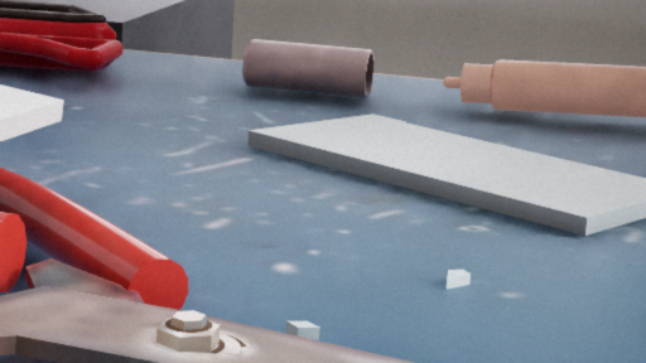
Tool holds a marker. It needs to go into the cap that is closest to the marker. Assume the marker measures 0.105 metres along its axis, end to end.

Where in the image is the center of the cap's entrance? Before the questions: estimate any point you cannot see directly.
(369, 74)

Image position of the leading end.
(443, 82)

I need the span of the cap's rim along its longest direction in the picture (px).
42 px

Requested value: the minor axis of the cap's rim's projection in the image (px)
7 px

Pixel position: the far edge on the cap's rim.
(372, 74)

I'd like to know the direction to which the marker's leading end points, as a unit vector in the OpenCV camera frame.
[-0.97, -0.07, 0.25]

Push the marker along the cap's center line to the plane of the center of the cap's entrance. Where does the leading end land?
(369, 74)

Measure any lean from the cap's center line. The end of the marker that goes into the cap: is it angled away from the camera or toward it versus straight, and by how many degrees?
Away from the camera, 4°

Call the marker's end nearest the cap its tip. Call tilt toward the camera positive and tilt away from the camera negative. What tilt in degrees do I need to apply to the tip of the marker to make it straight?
+4°

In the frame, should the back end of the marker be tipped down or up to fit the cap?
down

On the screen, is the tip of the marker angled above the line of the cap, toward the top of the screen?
No

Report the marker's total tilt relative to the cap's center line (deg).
5 degrees
